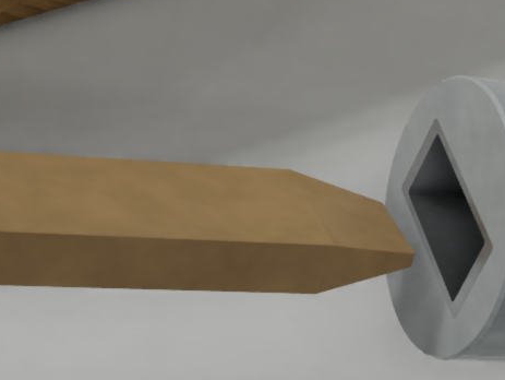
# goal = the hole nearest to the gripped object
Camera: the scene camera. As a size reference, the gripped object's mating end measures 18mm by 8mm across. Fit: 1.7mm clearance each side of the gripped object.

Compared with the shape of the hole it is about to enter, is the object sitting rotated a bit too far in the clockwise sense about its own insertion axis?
No
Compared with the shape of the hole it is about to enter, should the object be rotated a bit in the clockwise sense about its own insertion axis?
Yes
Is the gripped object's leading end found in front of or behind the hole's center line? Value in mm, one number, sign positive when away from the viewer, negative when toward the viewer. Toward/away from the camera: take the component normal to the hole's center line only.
2.6
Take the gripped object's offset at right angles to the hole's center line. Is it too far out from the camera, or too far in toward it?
Too far out from the camera, 2.6 mm.
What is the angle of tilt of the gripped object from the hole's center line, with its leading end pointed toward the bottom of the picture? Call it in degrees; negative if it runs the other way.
-1
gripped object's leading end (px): (397, 234)
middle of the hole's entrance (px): (445, 216)
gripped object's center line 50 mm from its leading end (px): (32, 218)
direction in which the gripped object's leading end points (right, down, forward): [0.87, 0.08, 0.49]
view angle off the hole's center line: 62°
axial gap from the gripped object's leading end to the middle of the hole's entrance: 5.6 mm
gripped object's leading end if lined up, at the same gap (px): (407, 213)
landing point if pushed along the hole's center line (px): (434, 237)
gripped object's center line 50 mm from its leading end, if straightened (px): (31, 208)
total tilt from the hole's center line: 1°
